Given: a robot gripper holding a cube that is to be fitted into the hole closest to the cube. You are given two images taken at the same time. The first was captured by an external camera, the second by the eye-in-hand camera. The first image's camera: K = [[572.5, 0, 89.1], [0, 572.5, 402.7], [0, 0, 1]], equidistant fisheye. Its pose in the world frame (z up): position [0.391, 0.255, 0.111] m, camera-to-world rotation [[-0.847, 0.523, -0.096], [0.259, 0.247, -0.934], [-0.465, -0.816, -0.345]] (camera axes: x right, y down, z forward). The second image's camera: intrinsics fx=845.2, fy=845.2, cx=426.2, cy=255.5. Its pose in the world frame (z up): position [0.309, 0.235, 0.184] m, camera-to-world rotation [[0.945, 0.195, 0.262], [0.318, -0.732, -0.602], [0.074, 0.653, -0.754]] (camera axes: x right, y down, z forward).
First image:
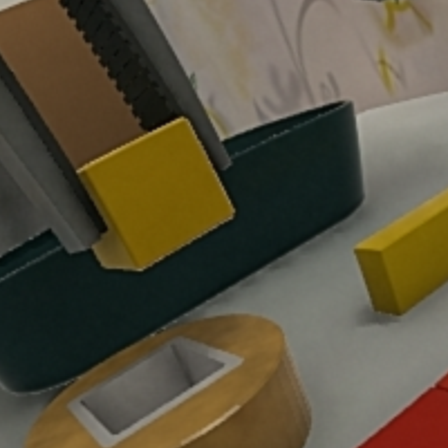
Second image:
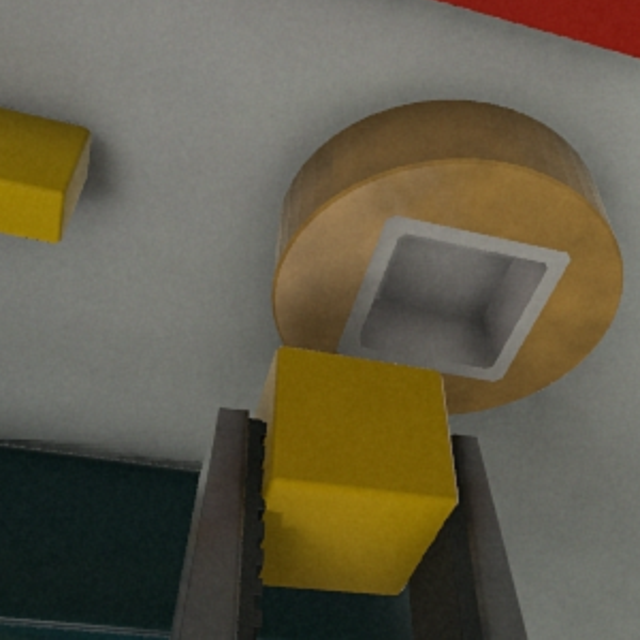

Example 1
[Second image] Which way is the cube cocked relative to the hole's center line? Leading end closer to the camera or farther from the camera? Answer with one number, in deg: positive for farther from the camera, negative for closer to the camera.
-1

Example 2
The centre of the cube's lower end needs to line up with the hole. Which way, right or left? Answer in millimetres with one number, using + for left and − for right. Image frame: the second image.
-22.4

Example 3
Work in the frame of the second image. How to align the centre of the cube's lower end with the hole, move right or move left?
Right

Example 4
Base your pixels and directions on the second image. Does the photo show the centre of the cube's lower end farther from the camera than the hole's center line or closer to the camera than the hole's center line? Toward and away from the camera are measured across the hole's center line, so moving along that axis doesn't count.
Closer
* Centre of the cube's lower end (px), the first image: x=166, y=243
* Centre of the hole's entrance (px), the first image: x=147, y=384
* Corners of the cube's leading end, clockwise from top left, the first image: x=103, y=269, x=187, y=220, x=238, y=214, x=139, y=272
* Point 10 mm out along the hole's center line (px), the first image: x=130, y=351
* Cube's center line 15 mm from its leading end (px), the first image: x=139, y=191
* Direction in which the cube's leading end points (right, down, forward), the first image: [0.48, 0.81, 0.34]
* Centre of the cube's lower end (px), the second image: x=339, y=408
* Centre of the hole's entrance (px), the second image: x=449, y=306
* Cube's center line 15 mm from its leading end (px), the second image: x=340, y=480
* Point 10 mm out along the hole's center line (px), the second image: x=454, y=341
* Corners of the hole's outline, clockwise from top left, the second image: x=400, y=232, x=550, y=264, x=491, y=369, x=355, y=345
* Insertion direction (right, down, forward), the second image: [-0.07, -0.65, 0.75]
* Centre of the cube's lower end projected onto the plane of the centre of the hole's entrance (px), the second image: x=340, y=299
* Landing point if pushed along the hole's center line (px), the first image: x=211, y=338
